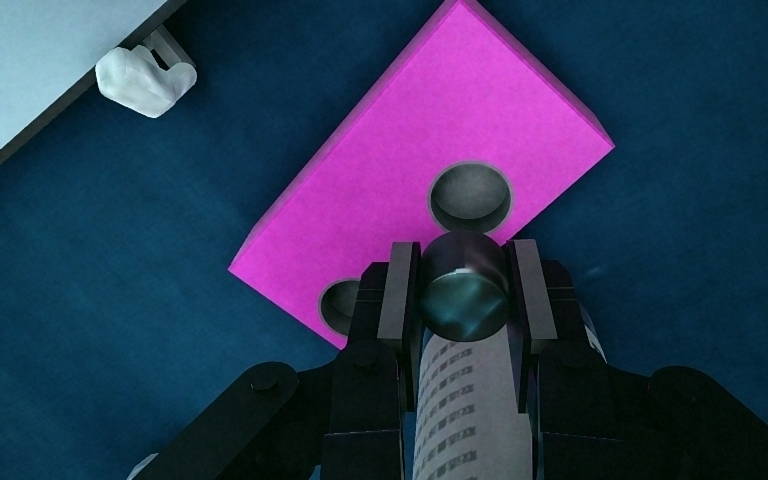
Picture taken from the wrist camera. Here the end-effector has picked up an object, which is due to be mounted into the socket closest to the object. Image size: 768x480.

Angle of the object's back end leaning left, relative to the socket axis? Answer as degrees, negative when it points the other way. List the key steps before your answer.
Leading end at [463, 265]
10 mm back along its center line: [463, 289]
If it were straight, that would be at [463, 286]
The difference has a component of 0.0 px right
At about 4.05 px/mm, that's 0.0 / 4.05 = 0.0 mm
Its back end leans asin(0.0 / 10) = 0° that way
=> 0
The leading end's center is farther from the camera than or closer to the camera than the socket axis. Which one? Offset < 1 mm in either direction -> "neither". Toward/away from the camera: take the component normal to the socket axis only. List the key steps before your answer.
Leading end at [463, 265], socket at [470, 200]
Gap along the axis ≈ 24.0 mm
Pushed straight in, it lands at [461, 223]
Its miss has a component of 21.9 px farther from the camera
Scale that way ≈ 3.04 px/mm
Offset = 21.9 / 3.04 = 7.2 mm
=> farther
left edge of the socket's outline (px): [430, 202]
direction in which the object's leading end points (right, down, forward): [0.09, -0.55, 0.83]
